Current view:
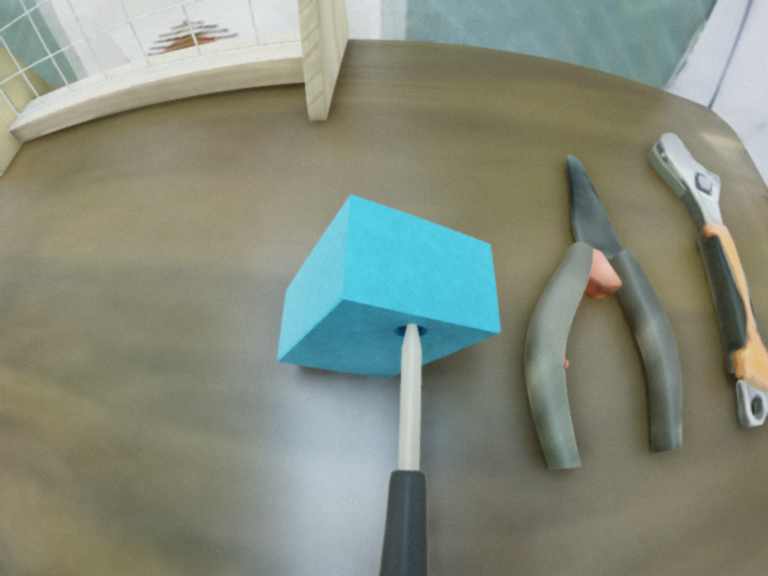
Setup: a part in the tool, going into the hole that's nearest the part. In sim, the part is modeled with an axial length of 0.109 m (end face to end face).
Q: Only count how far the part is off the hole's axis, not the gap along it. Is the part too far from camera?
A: No
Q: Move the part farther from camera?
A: Yes
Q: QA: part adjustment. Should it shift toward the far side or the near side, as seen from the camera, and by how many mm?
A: Far side, 7 mm
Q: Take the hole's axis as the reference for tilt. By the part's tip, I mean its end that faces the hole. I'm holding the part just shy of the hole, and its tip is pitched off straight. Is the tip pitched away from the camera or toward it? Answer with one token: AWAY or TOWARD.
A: TOWARD
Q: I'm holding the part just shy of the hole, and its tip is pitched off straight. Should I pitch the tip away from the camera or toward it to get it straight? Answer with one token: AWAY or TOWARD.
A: AWAY
